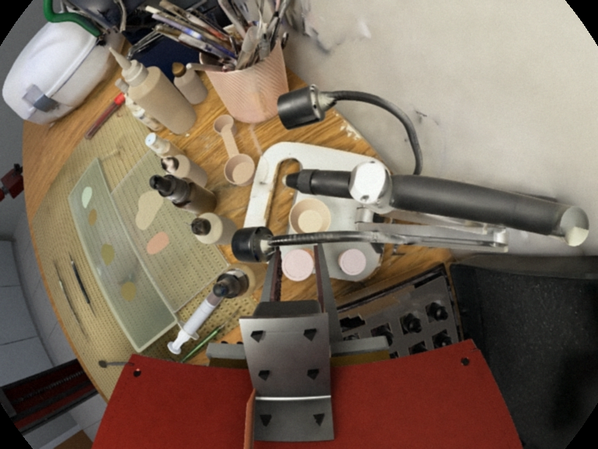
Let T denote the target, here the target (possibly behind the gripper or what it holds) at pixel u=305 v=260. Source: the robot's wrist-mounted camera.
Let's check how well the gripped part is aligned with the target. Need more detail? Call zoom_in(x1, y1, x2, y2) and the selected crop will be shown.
zoom_in(250, 220, 350, 320)
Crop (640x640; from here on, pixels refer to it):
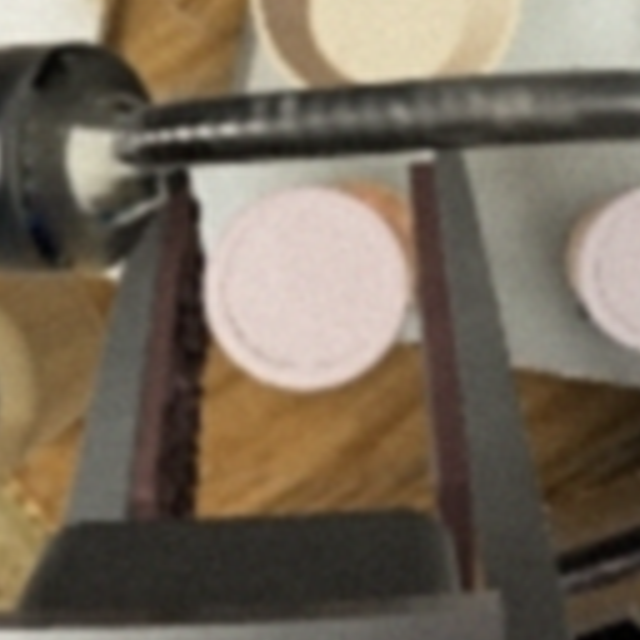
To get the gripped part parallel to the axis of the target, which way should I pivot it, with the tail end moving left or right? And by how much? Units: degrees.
Can't tell exactly from this view: probably between 5 degrees left and 24 degrees right. I'd look again from closer, or from another side.
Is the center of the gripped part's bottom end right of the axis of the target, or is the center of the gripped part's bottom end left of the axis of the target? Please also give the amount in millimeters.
4.3 mm left
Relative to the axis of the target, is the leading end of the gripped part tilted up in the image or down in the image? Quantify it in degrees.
Can't tell exactly from this view: somewhere between 2 degrees down and 30 degrees down. A closer look or another angle would help.
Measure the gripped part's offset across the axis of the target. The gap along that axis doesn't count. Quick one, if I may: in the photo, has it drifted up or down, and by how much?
Down, 2.4 mm
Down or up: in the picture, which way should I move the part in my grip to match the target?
up
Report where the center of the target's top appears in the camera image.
[355, 255]
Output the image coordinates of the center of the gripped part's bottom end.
[308, 289]
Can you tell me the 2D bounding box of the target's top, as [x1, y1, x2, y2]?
[278, 178, 433, 332]
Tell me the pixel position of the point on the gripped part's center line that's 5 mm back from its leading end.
[305, 286]
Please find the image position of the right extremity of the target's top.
[434, 255]
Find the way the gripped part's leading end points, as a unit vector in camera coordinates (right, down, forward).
[0.06, 0.24, 0.97]
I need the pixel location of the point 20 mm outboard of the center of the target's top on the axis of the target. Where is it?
[350, 263]
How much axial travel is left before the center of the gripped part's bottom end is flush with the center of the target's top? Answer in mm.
Can't tell exactly from nearly end-on: probably 23 to 45 mm. A look from the side would settle it.
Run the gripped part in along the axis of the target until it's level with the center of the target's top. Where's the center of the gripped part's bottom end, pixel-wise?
[324, 273]
